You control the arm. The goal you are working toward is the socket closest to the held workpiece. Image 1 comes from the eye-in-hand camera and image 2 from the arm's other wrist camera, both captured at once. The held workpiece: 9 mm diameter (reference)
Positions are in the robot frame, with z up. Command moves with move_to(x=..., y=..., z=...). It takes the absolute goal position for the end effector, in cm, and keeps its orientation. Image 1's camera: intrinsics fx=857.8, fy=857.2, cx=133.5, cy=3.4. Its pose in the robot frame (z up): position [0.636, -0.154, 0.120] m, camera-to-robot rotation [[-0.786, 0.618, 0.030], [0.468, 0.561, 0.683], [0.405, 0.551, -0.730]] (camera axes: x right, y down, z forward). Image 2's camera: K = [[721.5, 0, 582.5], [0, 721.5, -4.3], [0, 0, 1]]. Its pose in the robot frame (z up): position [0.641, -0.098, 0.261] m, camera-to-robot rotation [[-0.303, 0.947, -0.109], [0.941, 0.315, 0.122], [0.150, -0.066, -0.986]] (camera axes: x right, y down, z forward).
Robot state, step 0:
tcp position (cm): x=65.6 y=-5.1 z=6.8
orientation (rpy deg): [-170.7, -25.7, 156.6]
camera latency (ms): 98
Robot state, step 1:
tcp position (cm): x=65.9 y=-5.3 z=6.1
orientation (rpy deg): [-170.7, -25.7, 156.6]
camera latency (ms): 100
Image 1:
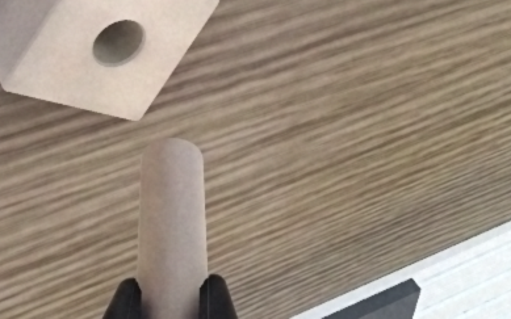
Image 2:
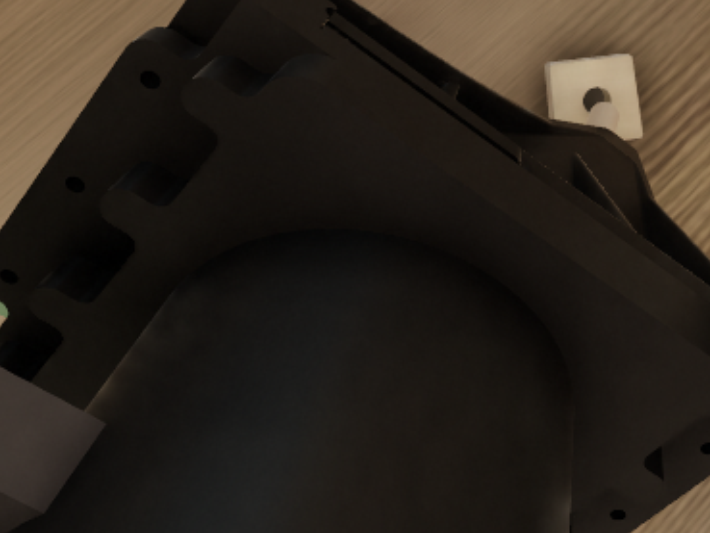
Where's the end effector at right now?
x=65.9 y=-5.3 z=6.1

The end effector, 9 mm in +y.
move_to(x=65.9, y=-4.4, z=6.1)

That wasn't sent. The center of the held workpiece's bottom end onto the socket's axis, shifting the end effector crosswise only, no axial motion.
move_to(x=65.6, y=-5.2, z=6.1)
